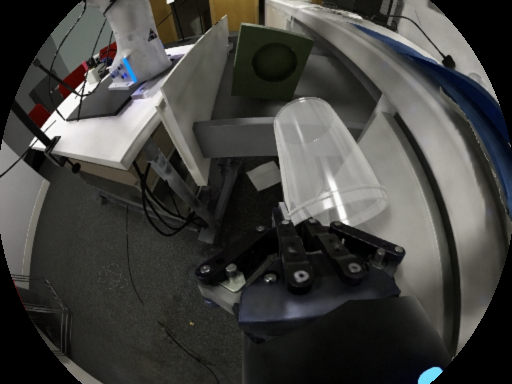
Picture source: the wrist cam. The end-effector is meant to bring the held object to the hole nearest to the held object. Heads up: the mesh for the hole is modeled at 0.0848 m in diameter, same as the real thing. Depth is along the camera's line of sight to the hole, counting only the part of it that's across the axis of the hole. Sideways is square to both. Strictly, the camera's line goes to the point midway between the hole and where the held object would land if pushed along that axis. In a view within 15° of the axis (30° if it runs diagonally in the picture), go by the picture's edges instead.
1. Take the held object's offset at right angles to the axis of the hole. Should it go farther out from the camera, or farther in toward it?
Farther in toward the camera, 17 mm.
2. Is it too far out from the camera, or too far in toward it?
Too far out from the camera, 17 mm.
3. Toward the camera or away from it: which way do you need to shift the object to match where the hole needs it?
Toward
